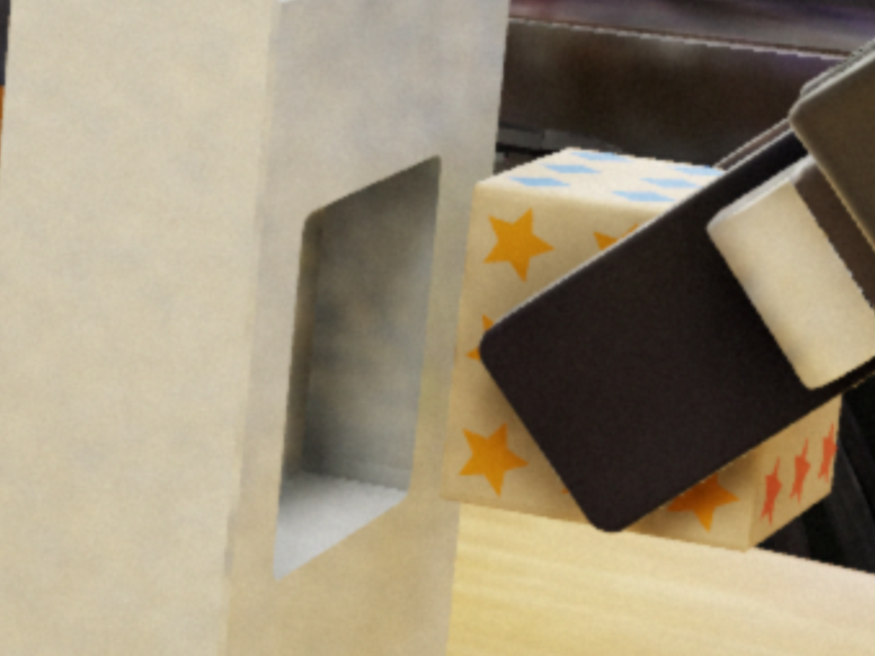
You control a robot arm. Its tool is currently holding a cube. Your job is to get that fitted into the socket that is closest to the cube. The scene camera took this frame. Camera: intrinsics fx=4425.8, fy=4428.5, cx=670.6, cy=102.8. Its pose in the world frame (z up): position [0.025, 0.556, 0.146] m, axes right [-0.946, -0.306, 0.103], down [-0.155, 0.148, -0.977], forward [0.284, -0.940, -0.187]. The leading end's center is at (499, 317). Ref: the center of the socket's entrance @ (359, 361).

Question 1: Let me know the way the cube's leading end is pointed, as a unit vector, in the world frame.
[1.00, 0.01, -0.02]
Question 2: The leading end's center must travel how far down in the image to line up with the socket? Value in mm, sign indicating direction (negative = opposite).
6.3
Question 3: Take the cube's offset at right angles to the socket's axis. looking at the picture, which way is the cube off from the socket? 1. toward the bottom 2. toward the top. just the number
2
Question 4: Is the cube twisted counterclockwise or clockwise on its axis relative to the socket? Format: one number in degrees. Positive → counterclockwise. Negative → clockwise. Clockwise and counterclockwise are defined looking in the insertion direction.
-3
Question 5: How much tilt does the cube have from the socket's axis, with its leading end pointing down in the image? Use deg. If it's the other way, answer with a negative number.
1
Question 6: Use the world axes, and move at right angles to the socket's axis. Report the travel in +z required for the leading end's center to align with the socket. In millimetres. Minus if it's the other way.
-1.3
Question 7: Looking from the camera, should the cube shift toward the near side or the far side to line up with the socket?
Near side
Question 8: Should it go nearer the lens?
Yes
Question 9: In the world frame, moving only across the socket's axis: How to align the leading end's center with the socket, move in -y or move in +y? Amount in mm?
+y, 19.5 mm
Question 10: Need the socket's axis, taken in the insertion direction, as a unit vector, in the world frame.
[1.00, 0.00, 0.00]
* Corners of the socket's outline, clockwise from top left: (303, 215), (442, 151), (410, 495), (270, 586)
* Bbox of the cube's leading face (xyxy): [430, 144, 565, 501]
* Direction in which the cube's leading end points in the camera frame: [-0.95, -0.14, 0.28]
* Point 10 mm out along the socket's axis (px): (462, 380)
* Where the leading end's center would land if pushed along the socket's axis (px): (437, 306)
